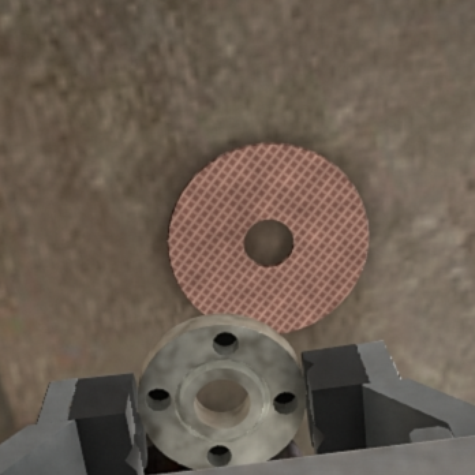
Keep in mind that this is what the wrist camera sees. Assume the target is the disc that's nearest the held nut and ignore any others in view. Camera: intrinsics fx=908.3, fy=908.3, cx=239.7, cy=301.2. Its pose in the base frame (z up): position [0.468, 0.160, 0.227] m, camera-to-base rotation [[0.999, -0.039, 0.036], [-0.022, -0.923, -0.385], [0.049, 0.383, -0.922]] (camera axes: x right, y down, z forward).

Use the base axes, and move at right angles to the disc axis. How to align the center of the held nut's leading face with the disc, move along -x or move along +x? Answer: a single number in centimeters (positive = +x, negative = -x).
1.82
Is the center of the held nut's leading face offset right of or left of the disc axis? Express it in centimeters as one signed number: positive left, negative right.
1.61
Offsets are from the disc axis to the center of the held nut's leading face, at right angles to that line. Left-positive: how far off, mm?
16.1 mm
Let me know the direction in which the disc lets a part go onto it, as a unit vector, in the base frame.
[0.00, 0.00, -1.00]
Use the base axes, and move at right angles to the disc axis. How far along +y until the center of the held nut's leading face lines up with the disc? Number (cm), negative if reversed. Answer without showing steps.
-1.54
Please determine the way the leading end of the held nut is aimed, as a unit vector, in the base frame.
[0.00, 0.01, -1.00]
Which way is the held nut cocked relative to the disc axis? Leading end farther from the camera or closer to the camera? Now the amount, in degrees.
0°
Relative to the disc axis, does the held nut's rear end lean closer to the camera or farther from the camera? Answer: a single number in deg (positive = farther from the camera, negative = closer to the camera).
0
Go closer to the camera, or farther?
Farther.
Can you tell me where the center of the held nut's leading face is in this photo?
(221, 388)
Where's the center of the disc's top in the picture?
(268, 243)
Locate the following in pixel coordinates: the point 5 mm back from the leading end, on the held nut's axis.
(222, 401)
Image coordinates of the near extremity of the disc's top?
(254, 144)
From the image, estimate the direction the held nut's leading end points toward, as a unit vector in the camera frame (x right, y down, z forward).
[-0.05, -0.39, 0.92]
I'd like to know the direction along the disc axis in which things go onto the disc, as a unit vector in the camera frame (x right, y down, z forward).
[-0.05, -0.38, 0.92]
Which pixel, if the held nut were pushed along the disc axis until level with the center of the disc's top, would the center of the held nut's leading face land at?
(209, 198)
